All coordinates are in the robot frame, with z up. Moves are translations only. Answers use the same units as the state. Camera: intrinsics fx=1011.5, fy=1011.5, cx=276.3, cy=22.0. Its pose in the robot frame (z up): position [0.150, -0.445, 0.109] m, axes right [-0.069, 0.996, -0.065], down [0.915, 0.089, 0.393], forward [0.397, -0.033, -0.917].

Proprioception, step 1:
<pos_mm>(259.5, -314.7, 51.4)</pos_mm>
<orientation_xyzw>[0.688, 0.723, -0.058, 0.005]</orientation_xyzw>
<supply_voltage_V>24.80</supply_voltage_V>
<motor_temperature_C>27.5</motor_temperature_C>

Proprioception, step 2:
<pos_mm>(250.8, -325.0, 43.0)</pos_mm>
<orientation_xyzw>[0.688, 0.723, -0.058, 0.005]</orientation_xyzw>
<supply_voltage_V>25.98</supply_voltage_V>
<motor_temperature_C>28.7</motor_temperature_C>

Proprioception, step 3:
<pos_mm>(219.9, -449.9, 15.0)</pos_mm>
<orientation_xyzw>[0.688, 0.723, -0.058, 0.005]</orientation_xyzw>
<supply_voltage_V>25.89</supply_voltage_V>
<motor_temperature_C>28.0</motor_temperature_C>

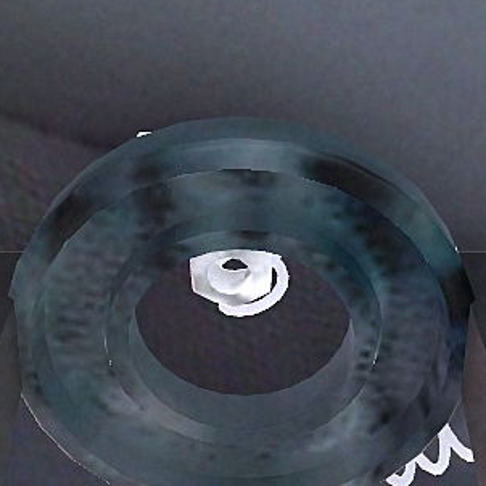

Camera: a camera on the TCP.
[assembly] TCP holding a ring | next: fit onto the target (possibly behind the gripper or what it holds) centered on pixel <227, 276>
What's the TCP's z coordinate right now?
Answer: 15.0
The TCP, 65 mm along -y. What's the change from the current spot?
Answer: (0.0, -65.0, 0.0)
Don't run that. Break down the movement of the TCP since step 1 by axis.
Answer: (-39.6, -135.2, -36.4)
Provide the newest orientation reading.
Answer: [0.688, 0.723, -0.058, 0.005]
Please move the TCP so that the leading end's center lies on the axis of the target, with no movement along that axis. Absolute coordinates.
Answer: (221.9, -452.4, 15.0)
